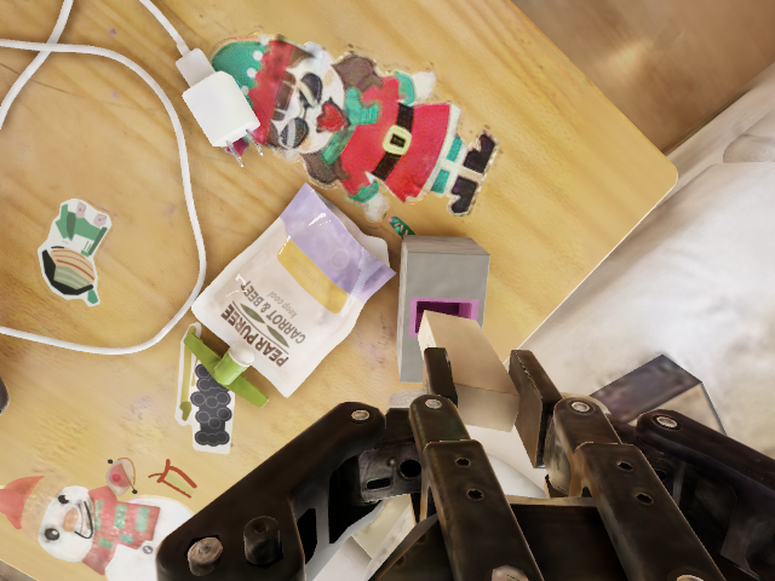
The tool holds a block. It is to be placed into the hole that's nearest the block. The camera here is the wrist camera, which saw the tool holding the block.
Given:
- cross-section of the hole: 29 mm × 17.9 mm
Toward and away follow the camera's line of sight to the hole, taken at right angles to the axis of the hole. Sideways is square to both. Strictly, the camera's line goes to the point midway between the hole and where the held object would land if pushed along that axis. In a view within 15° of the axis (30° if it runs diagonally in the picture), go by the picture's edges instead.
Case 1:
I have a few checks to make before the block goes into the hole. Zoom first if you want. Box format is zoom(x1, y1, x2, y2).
zoom(330, 250, 520, 440)
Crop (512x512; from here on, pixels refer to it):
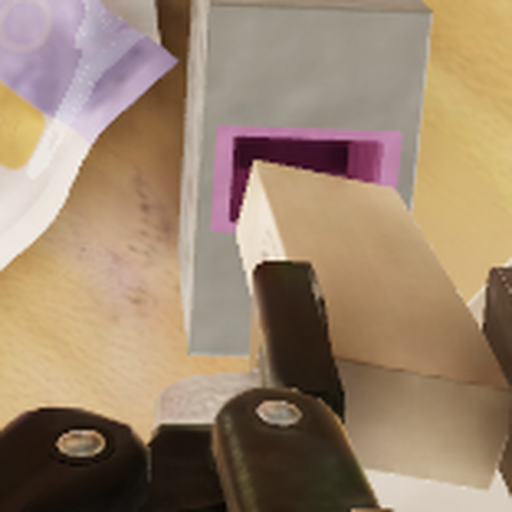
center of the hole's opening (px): (305, 182)
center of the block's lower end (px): (315, 210)
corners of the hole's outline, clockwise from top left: (234, 136), (383, 141), (375, 228), (228, 222)
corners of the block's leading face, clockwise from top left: (253, 159), (395, 187), (375, 260), (235, 233)
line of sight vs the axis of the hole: 20°
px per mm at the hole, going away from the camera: 4.8
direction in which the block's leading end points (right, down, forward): [-0.02, -0.26, 0.96]
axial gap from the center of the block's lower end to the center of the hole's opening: 32.2 mm
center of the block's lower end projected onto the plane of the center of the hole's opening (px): (292, 154)
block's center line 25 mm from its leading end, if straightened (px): (338, 266)

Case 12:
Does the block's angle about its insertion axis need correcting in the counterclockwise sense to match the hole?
Yes.

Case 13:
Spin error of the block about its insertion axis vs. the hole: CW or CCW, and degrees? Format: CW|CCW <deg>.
CW 10

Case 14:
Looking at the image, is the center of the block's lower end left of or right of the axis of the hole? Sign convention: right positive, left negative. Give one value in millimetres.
-0.3

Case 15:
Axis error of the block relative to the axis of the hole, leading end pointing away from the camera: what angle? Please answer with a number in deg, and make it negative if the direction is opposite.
0

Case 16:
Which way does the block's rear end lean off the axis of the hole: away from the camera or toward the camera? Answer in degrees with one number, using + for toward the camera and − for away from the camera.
0

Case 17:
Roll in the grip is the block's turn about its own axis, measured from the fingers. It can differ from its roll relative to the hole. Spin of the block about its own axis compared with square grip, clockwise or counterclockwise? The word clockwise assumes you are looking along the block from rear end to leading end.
clockwise

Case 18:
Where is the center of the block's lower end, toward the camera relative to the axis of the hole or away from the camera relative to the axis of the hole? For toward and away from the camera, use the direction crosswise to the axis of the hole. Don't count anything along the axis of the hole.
toward
